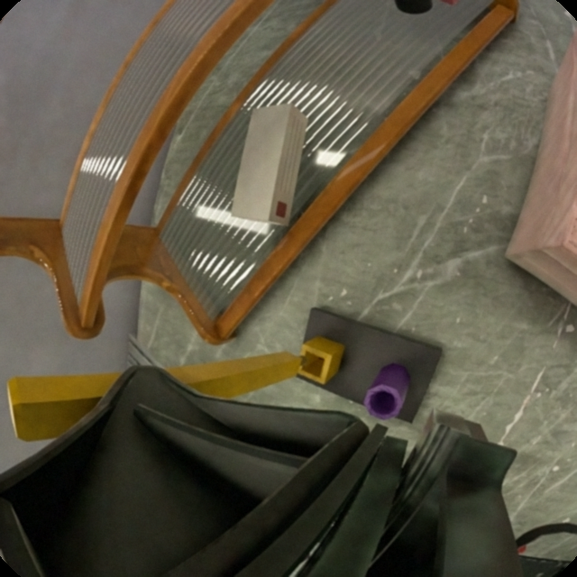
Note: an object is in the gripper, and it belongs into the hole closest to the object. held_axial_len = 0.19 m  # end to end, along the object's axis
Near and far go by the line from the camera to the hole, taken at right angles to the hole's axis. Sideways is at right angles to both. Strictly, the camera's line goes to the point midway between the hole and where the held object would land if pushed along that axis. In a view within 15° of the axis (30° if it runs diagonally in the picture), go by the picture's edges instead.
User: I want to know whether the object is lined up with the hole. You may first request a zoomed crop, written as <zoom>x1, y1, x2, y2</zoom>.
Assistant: <zoom>250, 310, 350, 410</zoom>
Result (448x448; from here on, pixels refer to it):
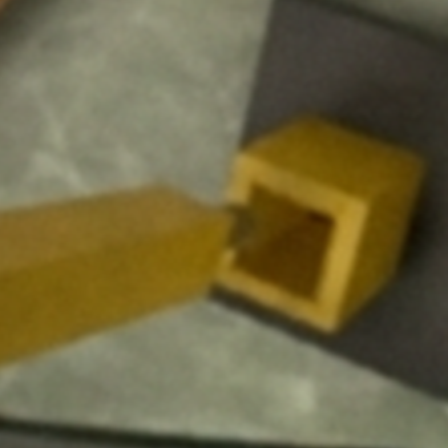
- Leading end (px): [243, 223]
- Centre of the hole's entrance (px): [284, 242]
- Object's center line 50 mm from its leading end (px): [91, 263]
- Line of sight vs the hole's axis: 32°
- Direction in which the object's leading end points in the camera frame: [0.47, 0.12, 0.87]
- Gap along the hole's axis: 3 mm
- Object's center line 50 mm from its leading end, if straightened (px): [80, 320]
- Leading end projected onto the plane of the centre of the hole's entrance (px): [250, 218]
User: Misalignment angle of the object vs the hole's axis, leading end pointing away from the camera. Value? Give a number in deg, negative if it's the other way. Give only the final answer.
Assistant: 8
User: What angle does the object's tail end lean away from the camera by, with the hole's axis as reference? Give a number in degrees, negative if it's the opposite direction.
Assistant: -8
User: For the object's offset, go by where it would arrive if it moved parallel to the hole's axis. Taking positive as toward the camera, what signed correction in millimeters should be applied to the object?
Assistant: +3 mm
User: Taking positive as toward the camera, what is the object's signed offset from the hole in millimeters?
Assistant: -3 mm
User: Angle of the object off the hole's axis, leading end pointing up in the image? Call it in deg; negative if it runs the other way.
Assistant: -7
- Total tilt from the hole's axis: 10°
